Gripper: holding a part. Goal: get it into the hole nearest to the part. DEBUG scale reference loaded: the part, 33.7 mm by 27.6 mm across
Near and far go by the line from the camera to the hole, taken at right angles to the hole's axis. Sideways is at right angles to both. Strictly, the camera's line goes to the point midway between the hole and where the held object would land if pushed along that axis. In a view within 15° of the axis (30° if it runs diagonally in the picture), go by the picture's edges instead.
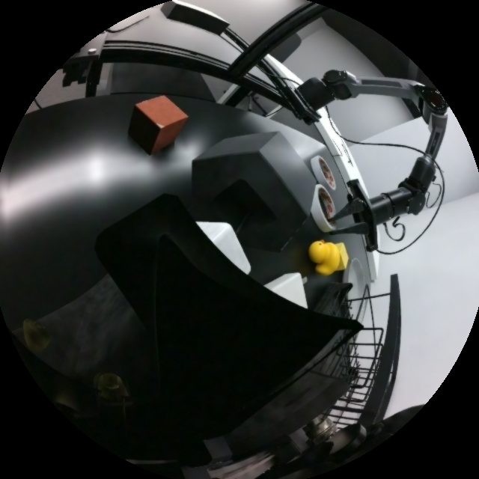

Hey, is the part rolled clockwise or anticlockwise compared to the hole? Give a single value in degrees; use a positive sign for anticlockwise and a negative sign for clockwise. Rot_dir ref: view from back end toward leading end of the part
-20
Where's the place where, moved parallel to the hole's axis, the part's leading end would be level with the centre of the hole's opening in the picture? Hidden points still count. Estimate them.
(239, 211)
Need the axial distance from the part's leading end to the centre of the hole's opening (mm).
24.3
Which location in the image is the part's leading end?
(218, 242)
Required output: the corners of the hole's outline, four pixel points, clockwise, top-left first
(206, 203), (241, 176), (278, 219), (238, 235)
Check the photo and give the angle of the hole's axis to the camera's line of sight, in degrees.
49
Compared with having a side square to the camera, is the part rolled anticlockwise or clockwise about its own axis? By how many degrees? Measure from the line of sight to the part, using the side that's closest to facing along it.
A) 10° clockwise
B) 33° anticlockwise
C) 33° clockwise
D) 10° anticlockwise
C
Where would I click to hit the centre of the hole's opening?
(239, 210)
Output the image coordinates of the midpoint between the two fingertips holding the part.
(168, 282)
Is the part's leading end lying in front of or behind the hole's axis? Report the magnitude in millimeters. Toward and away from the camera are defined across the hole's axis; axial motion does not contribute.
0.4 mm behind
